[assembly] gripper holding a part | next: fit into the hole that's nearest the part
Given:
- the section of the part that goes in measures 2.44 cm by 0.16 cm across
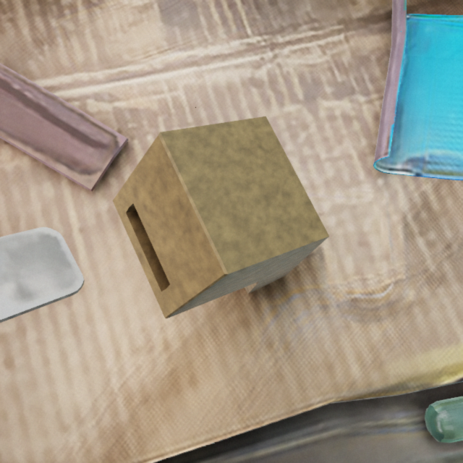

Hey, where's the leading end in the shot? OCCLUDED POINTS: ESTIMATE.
[72, 256]
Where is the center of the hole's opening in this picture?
[147, 247]
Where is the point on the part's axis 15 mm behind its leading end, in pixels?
[18, 273]
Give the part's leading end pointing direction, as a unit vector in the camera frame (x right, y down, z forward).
[0.80, -0.27, 0.54]
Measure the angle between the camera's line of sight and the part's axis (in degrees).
74°
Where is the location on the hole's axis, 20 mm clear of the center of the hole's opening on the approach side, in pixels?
[90, 264]
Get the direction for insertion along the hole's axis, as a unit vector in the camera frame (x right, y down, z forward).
[0.76, -0.24, 0.60]
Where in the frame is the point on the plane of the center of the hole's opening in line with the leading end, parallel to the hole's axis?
[156, 232]
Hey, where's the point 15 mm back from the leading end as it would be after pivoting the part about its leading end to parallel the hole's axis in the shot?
[19, 271]
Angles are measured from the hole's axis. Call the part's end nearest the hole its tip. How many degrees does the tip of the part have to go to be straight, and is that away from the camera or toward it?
4°, away from the camera
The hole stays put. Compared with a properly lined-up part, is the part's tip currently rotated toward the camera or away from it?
The tip is rotated 4° toward the camera.
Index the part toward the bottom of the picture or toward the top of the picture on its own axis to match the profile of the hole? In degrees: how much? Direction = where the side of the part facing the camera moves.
down, 13°
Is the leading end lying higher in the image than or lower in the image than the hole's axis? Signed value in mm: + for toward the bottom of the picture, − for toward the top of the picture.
-4
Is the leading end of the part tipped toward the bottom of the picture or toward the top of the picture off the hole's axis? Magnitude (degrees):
up, 1°
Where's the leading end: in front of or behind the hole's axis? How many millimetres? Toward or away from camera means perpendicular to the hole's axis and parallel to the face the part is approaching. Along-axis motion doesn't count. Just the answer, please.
in front, 9 mm
